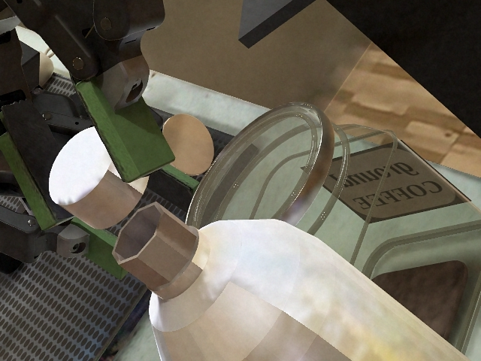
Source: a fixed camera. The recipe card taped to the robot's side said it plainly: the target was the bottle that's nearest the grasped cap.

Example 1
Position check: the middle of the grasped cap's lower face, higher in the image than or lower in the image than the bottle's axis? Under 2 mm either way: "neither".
Higher

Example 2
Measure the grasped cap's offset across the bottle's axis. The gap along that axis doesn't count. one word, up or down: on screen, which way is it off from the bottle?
up
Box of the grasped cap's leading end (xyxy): [84, 150, 149, 229]
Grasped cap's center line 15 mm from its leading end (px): (88, 169)
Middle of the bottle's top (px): (137, 232)
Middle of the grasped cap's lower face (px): (116, 189)
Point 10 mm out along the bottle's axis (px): (117, 217)

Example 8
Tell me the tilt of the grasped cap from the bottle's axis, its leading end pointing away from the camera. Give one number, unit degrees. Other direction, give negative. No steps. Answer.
+9

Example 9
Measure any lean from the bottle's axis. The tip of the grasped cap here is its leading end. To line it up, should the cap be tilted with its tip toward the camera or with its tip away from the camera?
Tilt it 9° with its tip toward the camera.
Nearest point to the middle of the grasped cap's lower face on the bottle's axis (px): (106, 210)

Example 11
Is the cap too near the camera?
No

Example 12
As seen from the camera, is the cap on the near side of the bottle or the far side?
far

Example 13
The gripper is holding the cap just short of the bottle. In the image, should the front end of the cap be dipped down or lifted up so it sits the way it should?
down
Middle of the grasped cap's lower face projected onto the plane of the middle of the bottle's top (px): (146, 212)
